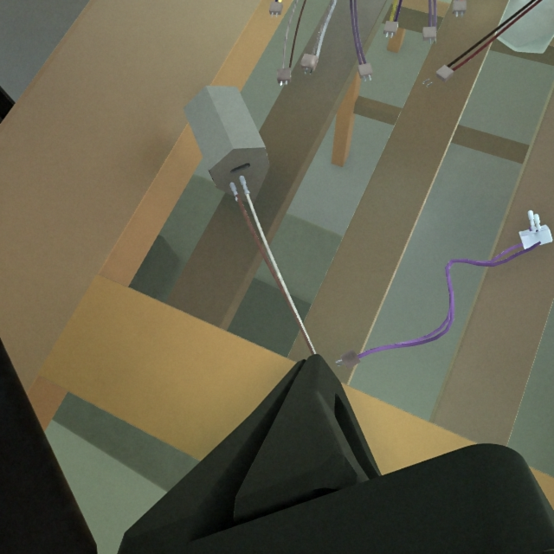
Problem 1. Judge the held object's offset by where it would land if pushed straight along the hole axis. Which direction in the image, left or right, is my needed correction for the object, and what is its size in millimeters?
Right, 3 mm

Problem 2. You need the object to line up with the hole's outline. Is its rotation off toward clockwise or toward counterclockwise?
It's off toward counterclockwise.

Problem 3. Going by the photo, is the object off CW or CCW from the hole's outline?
It's off 31° CCW.

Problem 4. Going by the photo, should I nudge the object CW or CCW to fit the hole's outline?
Nudge it 31° CW.

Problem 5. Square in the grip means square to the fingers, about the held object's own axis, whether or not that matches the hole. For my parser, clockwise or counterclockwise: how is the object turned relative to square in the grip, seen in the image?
counterclockwise

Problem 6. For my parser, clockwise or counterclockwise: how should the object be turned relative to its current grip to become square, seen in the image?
clockwise

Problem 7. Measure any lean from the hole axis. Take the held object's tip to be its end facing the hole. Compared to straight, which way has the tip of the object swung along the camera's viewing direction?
Toward the camera
